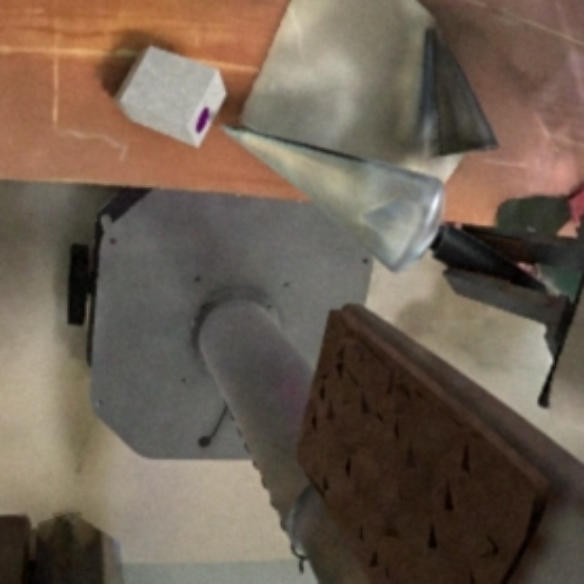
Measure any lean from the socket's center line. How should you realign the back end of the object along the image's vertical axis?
Tilt it up

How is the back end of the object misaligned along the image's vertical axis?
Tilted down

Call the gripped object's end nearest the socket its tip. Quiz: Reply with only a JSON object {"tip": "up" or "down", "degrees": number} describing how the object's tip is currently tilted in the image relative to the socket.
{"tip": "up", "degrees": 2}

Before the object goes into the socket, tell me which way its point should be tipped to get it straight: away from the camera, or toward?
Away
